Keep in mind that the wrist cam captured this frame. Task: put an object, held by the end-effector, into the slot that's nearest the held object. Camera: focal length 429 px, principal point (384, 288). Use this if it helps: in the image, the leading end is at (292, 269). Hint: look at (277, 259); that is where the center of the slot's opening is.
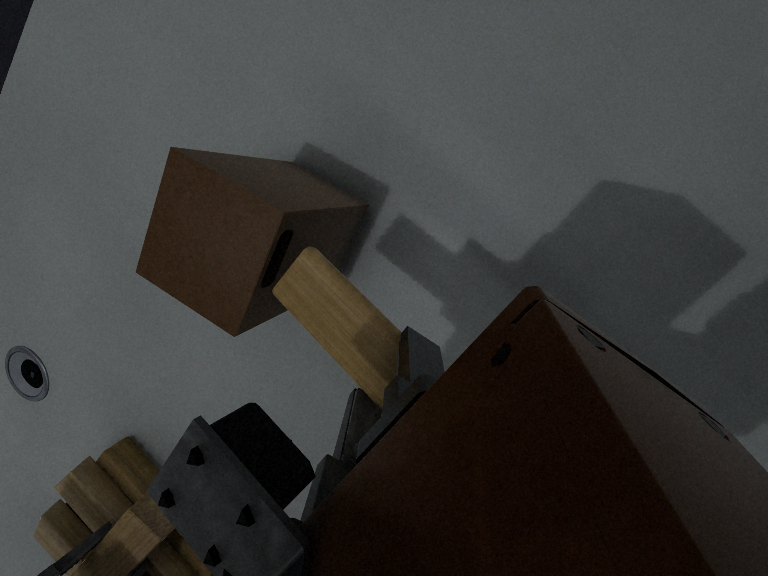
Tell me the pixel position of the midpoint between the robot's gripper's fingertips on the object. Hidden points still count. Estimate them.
(392, 372)
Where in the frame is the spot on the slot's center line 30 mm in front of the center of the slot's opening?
(330, 291)
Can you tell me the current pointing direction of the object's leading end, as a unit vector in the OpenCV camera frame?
[-0.70, -0.67, 0.26]
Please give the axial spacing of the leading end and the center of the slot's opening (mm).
10.1
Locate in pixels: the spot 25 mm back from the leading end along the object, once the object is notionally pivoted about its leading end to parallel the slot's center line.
(338, 297)
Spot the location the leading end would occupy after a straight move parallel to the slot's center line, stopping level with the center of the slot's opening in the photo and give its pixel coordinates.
(274, 258)
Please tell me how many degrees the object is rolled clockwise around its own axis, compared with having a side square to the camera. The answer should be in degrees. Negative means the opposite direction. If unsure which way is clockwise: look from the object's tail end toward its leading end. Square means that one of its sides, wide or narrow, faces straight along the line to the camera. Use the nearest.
-19
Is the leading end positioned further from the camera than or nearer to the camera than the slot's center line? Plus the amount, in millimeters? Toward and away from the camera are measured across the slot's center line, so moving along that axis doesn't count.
2.8 mm nearer
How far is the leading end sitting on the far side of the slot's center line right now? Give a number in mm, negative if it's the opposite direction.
-2.8
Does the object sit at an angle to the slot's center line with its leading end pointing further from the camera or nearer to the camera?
further
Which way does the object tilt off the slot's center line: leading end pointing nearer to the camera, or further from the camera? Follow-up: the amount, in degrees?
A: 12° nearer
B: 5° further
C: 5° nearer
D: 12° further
B
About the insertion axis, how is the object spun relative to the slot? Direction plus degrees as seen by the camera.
CW 10°
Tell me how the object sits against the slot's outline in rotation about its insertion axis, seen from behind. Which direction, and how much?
Clockwise, 10 degrees
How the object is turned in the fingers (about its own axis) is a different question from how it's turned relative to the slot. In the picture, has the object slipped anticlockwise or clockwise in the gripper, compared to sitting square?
clockwise
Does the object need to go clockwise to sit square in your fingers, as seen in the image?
No
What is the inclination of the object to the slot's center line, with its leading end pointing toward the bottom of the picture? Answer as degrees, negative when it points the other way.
-13
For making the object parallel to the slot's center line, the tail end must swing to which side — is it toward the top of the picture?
yes
